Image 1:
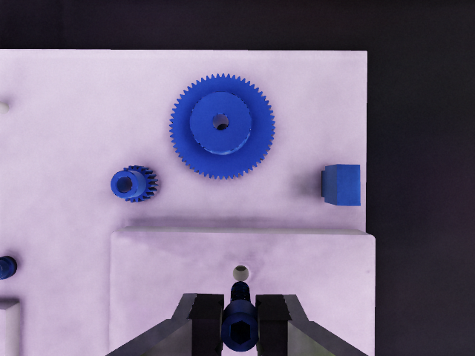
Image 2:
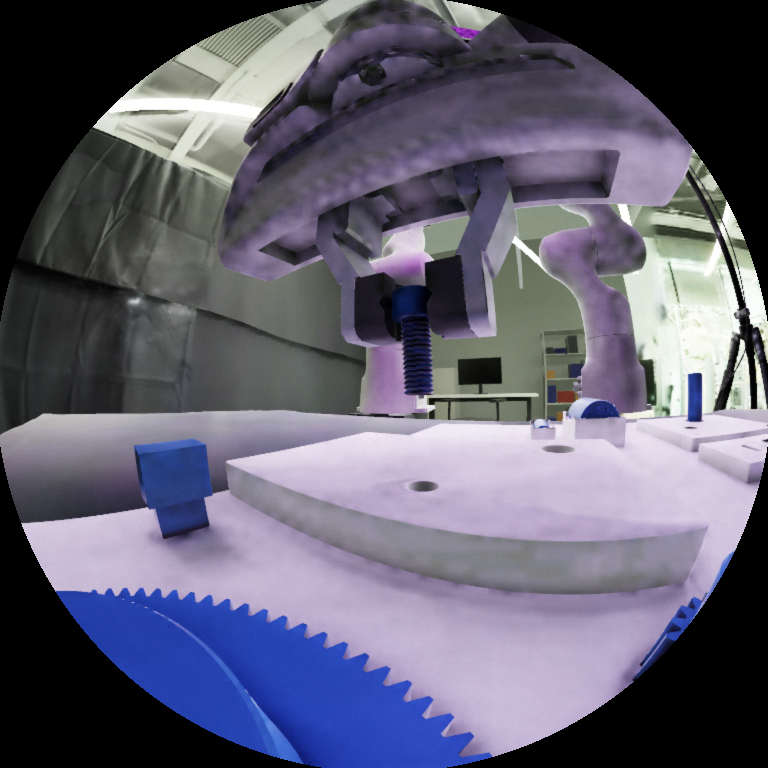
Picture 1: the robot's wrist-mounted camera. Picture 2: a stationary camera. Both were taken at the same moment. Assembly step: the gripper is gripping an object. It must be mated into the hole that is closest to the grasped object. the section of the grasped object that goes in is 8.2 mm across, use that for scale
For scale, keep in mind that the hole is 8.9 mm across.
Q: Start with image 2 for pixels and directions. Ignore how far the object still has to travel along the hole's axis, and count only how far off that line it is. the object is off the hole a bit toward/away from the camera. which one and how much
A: toward, 4 mm
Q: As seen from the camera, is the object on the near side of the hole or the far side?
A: near
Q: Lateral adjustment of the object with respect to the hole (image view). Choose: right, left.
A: Right
